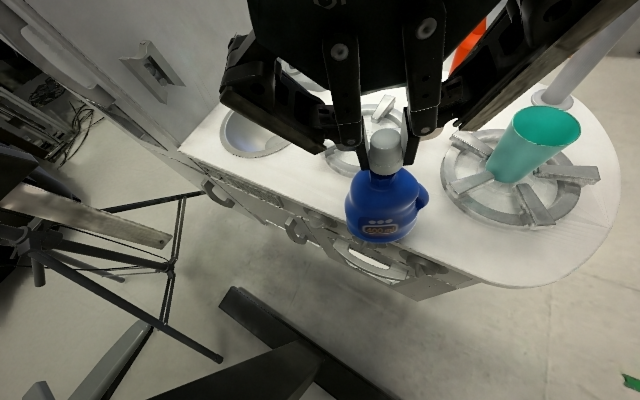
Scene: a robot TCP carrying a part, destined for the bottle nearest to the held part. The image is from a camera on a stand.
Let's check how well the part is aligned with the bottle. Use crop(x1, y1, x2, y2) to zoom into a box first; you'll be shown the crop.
crop(340, 100, 440, 200)
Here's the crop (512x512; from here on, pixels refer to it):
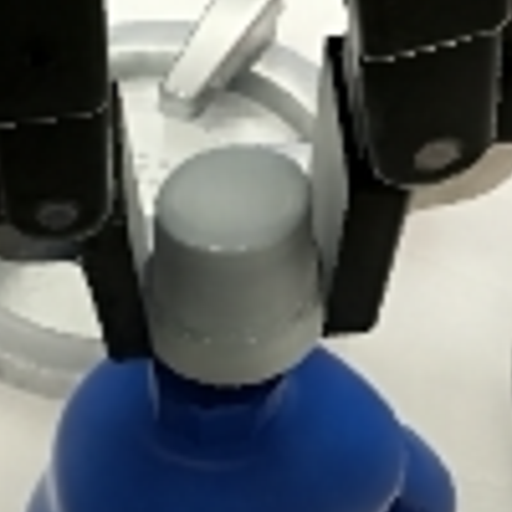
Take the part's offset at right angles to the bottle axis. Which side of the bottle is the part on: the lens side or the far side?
the far side
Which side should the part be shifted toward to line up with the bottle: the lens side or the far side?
the lens side
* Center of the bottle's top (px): (216, 361)
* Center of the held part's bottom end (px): (232, 316)
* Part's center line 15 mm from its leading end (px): (233, 242)
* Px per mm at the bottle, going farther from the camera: 5.7
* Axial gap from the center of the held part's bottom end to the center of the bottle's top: 6 mm
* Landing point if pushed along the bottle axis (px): (229, 343)
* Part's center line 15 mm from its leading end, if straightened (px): (240, 247)
